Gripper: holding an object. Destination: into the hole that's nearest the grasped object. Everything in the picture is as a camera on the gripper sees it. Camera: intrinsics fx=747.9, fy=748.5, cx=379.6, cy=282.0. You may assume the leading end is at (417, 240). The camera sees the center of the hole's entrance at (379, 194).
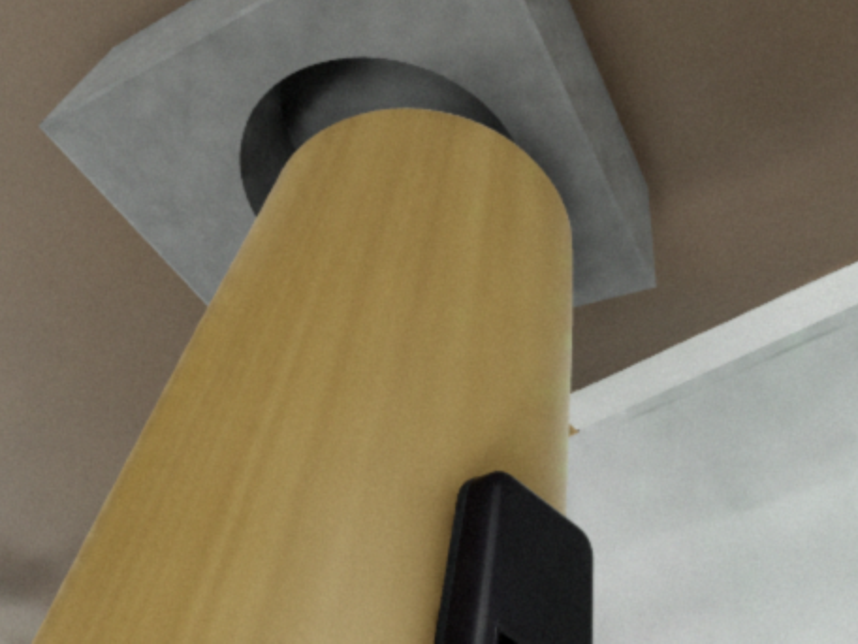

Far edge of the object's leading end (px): (385, 337)
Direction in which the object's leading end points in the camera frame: [0.19, -0.65, 0.74]
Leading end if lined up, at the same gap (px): (368, 227)
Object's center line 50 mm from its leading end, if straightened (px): (380, 385)
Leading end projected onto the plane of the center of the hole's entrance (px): (426, 206)
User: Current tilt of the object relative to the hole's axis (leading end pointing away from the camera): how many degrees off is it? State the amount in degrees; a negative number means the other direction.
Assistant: 3
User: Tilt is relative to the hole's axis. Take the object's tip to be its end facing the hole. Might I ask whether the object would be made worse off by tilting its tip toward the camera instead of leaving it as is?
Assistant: No
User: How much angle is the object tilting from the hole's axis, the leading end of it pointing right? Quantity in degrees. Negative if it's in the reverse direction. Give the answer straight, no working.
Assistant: 0
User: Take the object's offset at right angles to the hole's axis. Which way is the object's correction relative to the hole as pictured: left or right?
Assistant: Left
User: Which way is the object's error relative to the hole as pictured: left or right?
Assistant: Right
